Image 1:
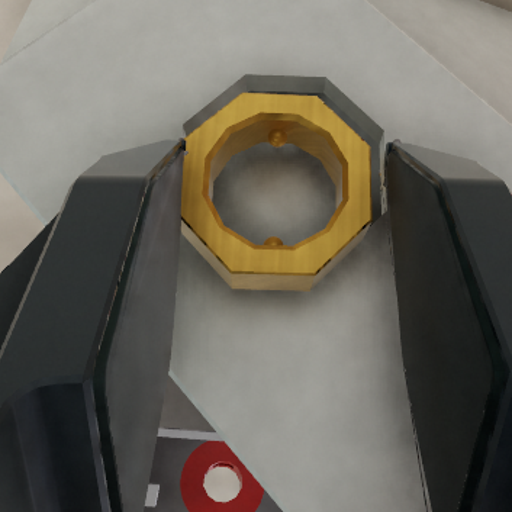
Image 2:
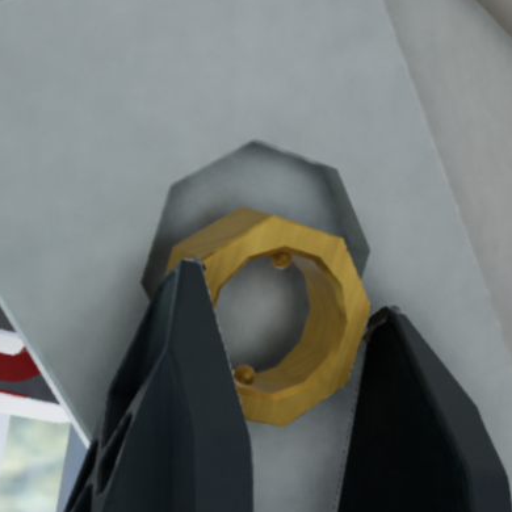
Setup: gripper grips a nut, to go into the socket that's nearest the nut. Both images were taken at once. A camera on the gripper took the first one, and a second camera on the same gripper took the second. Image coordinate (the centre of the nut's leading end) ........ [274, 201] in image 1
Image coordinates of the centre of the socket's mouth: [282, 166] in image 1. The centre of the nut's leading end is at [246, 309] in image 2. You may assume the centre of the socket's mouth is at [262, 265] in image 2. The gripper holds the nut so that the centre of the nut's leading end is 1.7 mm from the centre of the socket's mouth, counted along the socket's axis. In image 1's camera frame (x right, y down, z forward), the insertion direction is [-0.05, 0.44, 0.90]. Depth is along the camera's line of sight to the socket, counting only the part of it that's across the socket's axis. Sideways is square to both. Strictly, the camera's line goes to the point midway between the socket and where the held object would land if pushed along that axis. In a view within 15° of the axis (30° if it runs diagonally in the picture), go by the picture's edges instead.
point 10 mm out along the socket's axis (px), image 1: [283, 141]
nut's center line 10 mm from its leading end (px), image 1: [276, 178]
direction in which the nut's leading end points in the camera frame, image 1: [-0.08, 0.45, 0.89]
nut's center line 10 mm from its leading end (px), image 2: [279, 324]
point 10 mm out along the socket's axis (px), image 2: [293, 278]
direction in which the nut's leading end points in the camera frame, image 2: [-0.52, -0.22, 0.82]
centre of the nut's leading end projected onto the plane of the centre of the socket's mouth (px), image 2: [242, 307]
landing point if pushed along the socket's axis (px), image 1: [274, 204]

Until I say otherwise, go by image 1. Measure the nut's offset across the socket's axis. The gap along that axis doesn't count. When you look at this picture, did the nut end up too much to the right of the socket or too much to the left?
left

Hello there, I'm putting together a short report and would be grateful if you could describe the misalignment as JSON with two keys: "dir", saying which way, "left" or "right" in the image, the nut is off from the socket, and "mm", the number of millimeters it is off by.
{"dir": "left", "mm": 1.3}

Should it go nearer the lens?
No

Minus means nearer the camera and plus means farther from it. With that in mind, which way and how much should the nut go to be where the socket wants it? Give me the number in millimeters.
+6.4 mm

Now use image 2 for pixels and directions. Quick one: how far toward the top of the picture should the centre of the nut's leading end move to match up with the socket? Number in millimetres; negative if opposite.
6.5
